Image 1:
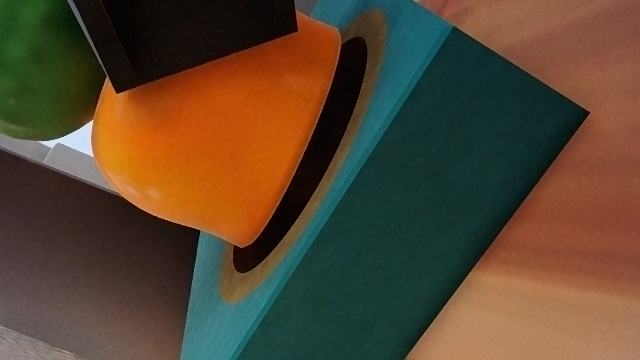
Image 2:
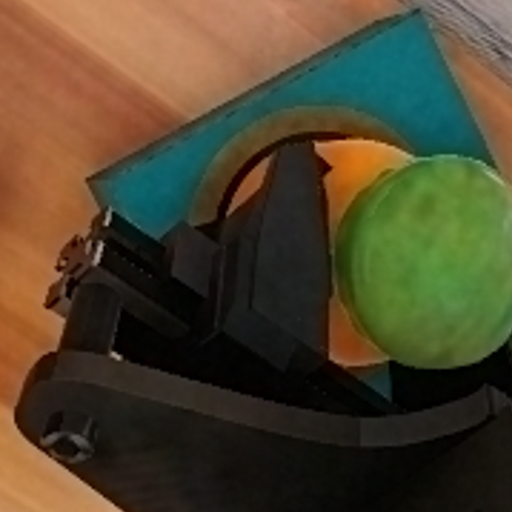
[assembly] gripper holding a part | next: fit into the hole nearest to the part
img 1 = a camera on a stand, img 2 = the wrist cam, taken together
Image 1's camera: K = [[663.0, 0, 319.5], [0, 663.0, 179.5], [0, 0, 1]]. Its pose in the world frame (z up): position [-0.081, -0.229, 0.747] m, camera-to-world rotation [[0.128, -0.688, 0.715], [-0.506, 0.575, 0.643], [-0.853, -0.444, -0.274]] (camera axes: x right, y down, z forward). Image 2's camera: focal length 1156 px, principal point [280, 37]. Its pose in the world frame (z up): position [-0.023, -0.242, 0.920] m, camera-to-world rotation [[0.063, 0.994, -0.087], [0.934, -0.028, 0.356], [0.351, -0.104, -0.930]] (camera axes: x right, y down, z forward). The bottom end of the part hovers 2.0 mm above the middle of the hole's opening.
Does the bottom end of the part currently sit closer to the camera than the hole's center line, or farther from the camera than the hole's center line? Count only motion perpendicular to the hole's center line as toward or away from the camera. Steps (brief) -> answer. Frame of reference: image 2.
Image 2: leading end at [313, 244], hole at [321, 244]
Image 1: leading end at [290, 139], hole at [294, 152]
Let g be the gap along the axis, d the offset away from image 2's camera, and s the offset downward in image 2
s ≈ 0.2 mm
In image 2 it looks -1.4 mm out along the axis: 0.39 g + 0.92 d = -1.4
In image 1 it looks 1.6 mm out along the axis: 0.97 g + 0.18 d + 0.13 s = 1.6
Solving: g = 2.1 mm, d = -2.4 mm
Final answer: closer
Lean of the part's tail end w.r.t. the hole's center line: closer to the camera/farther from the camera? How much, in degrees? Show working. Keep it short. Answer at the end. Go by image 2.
If it were straight, the part would be seen about 23° from end-on
It's seen about 29° from end-on
Its tail end leans 29 - 23 = 6° farther from the camera, so its leading end points closer to the camera
Final answer: farther, 6°
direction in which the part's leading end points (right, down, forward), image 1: [0.90, 0.39, 0.20]
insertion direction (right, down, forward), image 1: [0.85, 0.44, 0.27]
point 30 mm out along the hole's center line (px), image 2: [394, 256]
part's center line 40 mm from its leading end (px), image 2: [441, 262]
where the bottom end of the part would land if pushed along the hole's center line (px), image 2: [309, 244]
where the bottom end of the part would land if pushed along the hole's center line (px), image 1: [301, 145]
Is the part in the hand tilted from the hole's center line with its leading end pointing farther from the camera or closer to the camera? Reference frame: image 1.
closer
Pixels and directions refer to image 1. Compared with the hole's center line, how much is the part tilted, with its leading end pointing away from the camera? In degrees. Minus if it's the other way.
-5
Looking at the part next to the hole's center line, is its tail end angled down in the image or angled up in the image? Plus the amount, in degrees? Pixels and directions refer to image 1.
down, 4°
